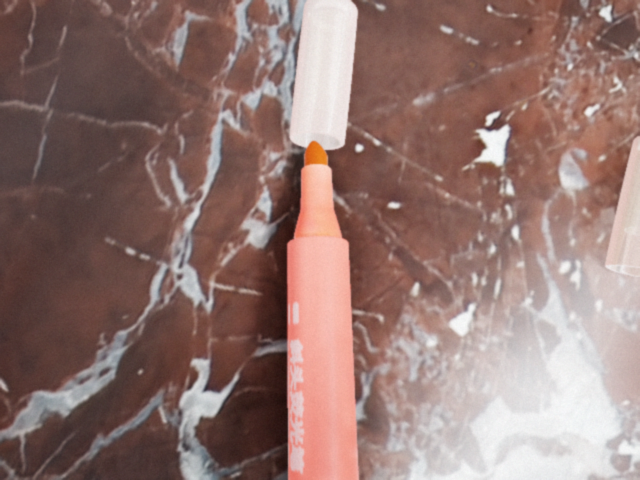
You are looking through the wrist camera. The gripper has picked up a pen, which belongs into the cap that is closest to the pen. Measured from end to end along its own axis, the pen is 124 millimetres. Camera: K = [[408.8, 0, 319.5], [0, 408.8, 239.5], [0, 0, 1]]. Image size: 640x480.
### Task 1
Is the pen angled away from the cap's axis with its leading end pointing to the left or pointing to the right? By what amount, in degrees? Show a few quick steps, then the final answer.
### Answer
Leading end at x=315, y=144
50 mm back along its center line: x=320, y=344
If it were straight, that would be at x=294, y=340
The difference has a component of 24.7 px to the right
At about 4.2 px/mm, that's 24.7 / 4.2 = 5.9 mm
Its rear end leans asin(5.9 / 50) = 7° that way, so its leading end points to the left
So: 7° left

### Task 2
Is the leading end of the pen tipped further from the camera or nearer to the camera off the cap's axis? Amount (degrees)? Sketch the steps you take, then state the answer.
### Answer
If it were straight, the pen would be seen about 72° from end-on
It's seen about 63° from end-on
Its rear end leans 72 - 63 = 9° nearer to the camera, so its leading end points further from the camera
So: 9° further
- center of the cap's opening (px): x=316, y=141
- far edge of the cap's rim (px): x=316, y=148
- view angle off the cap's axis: 71°
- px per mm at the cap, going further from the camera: 1.3
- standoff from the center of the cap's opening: 0.9 mm
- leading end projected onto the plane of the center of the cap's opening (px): x=316, y=141
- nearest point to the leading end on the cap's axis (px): x=316, y=144
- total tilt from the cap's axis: 12°
